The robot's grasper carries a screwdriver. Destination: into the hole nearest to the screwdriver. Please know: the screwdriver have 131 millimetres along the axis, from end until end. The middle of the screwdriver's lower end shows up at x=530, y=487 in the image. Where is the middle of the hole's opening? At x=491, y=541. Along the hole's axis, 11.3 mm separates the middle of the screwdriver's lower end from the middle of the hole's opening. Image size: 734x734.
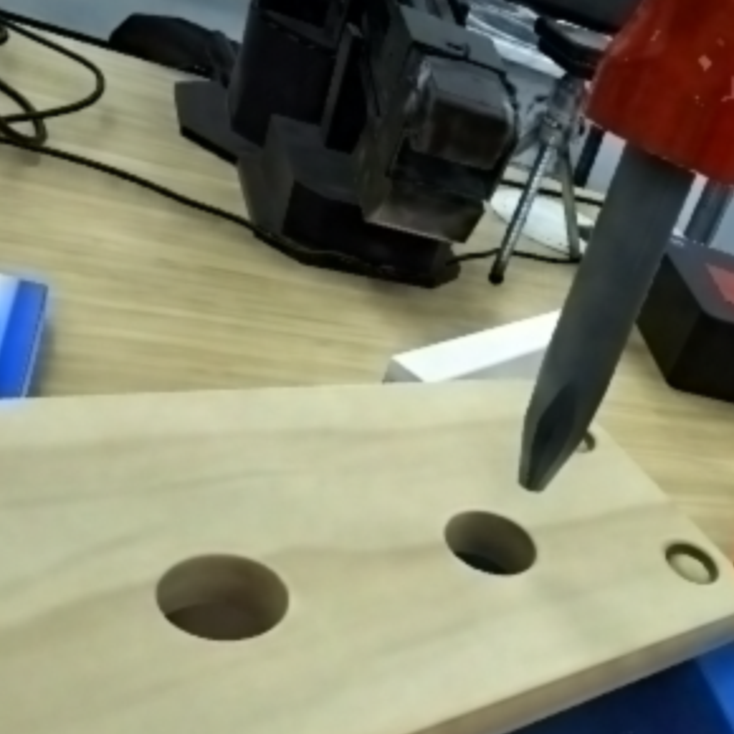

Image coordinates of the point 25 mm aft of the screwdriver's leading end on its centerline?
x=588, y=340

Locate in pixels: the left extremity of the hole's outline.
x=446, y=523

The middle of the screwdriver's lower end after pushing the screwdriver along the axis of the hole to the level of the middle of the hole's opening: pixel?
x=505, y=541

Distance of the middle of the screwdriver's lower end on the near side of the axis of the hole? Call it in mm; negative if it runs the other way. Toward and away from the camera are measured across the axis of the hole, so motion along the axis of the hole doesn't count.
-1.5

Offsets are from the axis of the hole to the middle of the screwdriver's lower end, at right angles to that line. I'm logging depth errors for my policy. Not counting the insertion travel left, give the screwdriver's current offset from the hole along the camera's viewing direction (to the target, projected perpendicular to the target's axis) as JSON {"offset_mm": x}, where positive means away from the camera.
{"offset_mm": 1.5}

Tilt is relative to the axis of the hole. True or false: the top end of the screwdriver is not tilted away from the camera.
False

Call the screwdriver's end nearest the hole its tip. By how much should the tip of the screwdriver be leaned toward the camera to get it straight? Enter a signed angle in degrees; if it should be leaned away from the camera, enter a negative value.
-9°

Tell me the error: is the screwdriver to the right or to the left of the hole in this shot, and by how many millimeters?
To the right, 2.1 millimeters

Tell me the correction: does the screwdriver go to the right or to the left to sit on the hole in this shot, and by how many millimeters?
To the left, 2.1 millimeters
